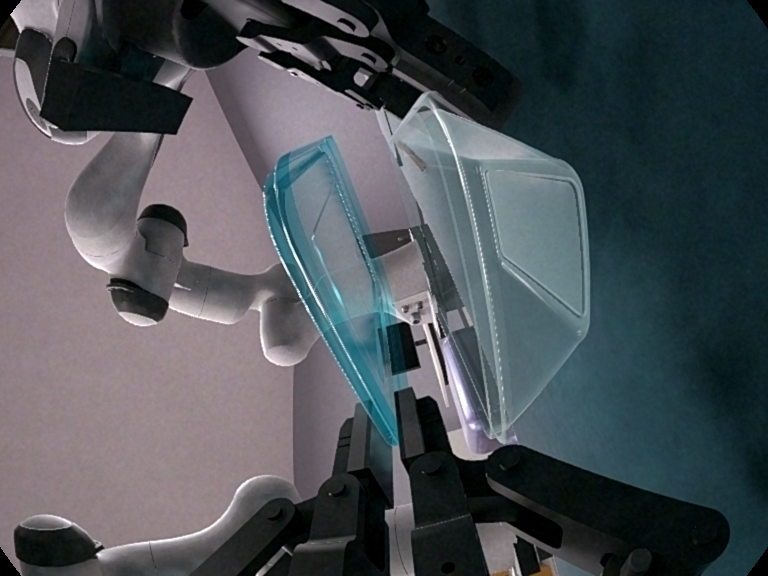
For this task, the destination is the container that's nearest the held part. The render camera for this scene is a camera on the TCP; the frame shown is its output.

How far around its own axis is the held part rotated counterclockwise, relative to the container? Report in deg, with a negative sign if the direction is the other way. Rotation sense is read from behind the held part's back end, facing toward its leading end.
-8
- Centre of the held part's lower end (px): [367, 264]
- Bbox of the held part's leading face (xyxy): [267, 133, 425, 475]
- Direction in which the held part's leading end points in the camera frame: [0.95, -0.31, -0.10]

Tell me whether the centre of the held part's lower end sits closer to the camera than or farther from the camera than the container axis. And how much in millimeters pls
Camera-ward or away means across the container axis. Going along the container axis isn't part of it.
Can't tell exactly from this view: somewhere between 6.0 mm closer and 13.0 mm farther. A closer look or another angle would help.
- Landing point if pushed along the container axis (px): [426, 247]

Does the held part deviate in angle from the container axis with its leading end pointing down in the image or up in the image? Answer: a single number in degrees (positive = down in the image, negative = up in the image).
-2

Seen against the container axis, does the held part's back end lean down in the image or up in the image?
Down
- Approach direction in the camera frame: [0.96, -0.28, -0.07]
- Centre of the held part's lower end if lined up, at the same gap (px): [368, 271]

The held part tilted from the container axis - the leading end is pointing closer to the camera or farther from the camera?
Closer

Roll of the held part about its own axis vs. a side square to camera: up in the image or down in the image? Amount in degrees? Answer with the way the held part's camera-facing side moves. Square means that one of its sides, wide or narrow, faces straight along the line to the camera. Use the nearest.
Down, 24°
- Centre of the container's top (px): [429, 253]
